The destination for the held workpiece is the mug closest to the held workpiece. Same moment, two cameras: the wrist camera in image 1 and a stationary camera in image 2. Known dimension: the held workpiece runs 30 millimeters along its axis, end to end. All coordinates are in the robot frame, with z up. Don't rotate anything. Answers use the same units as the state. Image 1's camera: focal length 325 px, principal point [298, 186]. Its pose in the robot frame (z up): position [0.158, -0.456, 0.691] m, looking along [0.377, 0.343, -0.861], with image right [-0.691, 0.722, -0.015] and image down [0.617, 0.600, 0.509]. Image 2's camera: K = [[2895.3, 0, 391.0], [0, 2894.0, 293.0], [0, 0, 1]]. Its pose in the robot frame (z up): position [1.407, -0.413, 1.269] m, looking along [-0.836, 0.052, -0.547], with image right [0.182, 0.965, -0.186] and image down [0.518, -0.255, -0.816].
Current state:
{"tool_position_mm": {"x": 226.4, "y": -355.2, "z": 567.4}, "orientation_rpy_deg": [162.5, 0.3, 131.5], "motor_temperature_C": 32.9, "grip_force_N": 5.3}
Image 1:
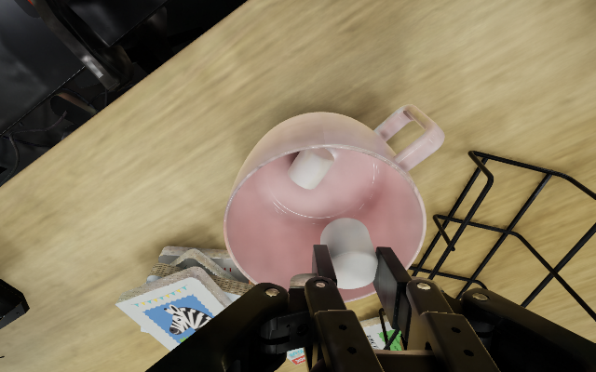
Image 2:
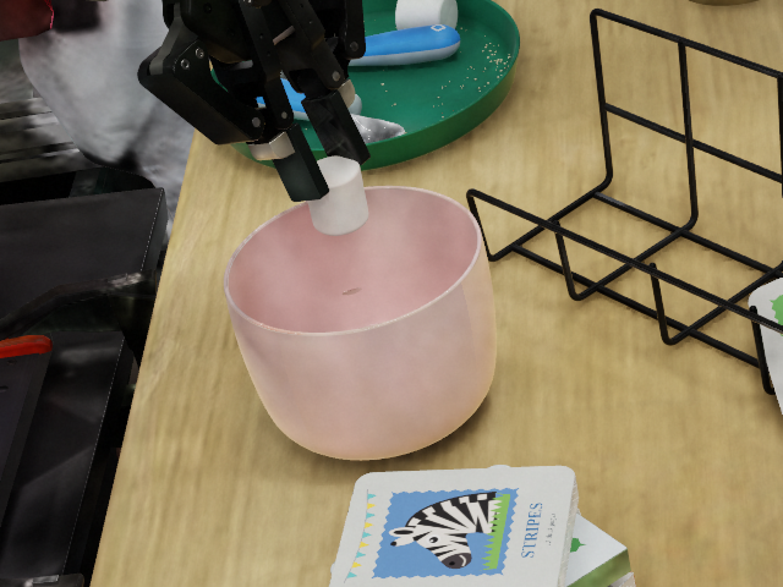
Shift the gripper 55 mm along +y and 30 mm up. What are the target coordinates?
{"x": 226.4, "y": -300.2, "z": 597.4}
